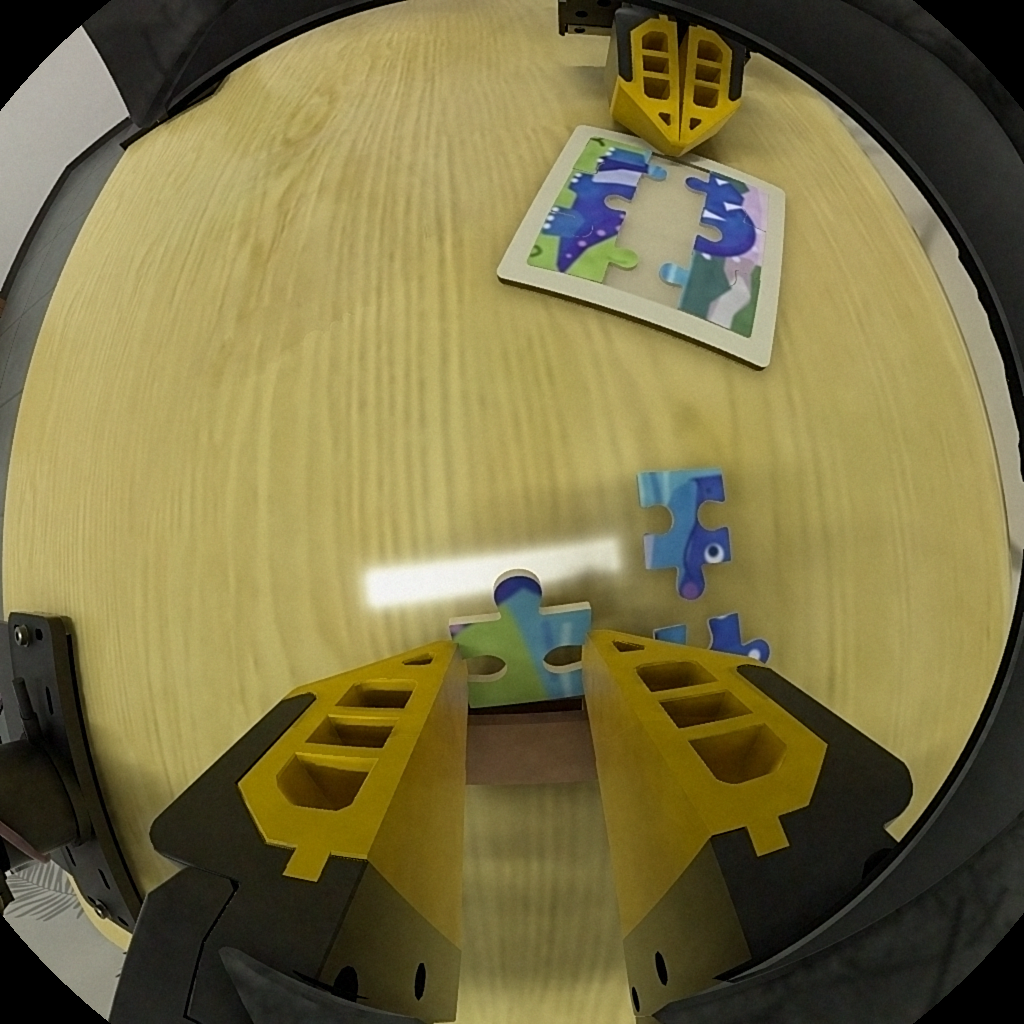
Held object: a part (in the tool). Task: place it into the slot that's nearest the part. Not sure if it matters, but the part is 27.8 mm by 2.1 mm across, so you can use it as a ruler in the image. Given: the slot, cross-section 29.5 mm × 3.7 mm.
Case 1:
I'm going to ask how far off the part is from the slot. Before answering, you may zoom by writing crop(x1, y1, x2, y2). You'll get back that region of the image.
crop(360, 460, 650, 750)
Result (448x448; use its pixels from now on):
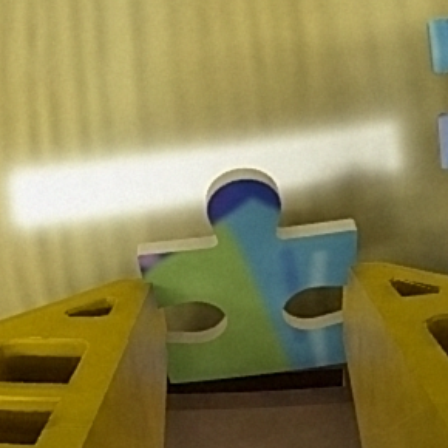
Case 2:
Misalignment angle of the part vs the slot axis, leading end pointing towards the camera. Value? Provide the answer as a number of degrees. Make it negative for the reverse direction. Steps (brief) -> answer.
Leading end at (259, 368)
30 mm back along its center line: (246, 233)
If it were straight, that would be at (243, 218)
The difference has a component of 14.0 px nearer to the camera
At about 4.87 px/mm, that's 14.0 / 4.87 = 2.9 mm
Its tail end leans asin(2.9 / 30) = 6° that way, so its leading end points further from the camera
Answer: -6
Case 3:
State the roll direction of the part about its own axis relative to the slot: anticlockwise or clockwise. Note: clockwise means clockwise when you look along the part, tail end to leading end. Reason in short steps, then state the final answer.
Across its leading end, its midline runs from (170, 378) to (348, 356)
Matched to the slot, that would run from (170, 371) to (349, 363)
So it's rolled about 6° anticlockwise
Answer: Anticlockwise
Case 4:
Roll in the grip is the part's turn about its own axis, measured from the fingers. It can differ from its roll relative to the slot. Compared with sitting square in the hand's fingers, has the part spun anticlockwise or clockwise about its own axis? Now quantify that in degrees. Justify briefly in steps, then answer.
Across its leading end, its midline runs from (170, 378) to (348, 356)
Square in the fingers, that would run from (170, 374) to (349, 360)
So it's rolled about 3° anticlockwise
Answer: Anticlockwise, 3 degrees
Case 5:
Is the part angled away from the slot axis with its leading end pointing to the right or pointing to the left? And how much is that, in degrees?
0 degrees
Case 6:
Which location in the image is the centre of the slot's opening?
(250, 382)
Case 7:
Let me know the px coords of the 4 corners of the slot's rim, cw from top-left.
(159, 376), (343, 368), (345, 385), (157, 394)
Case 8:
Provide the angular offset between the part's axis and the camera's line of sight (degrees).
34 degrees
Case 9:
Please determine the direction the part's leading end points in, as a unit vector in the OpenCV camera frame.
[0.08, 0.85, 0.52]
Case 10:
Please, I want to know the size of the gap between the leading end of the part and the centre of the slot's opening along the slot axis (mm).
3.3 mm
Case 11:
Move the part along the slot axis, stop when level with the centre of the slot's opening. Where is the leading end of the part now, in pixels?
(261, 381)
